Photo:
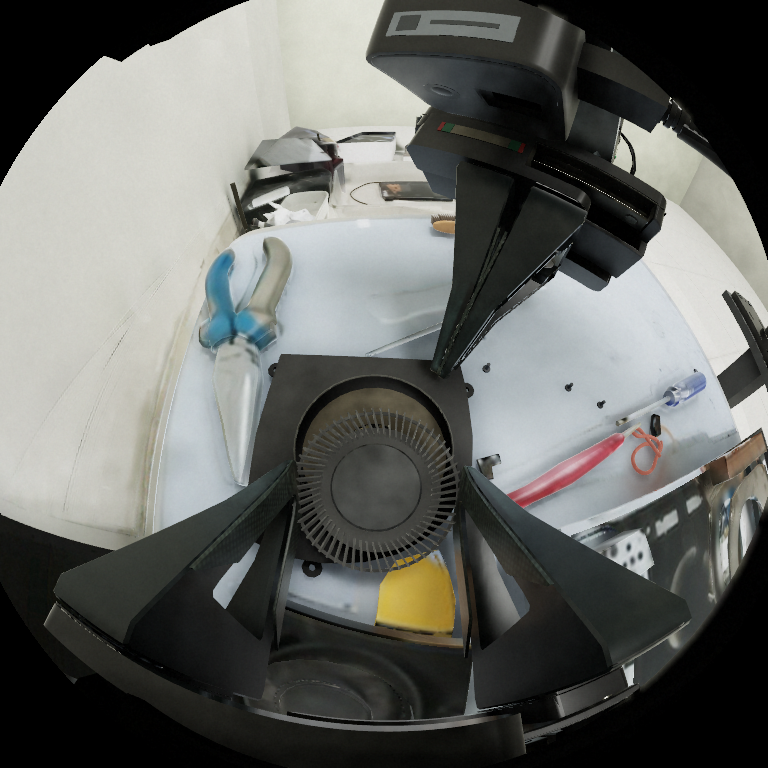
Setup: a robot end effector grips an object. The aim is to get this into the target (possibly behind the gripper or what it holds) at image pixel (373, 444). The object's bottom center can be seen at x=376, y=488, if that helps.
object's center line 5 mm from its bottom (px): x=376, y=486
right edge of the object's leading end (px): x=459, y=486
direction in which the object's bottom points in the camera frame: [-0.01, 0.50, 0.87]
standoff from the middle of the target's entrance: 2.7 mm
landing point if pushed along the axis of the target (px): x=376, y=489

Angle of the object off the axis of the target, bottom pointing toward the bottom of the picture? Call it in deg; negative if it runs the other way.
0

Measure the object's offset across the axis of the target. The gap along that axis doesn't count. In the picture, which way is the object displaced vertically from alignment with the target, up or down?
Down

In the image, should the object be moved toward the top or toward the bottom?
Top

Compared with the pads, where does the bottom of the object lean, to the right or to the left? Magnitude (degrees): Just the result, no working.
right, 1 degree
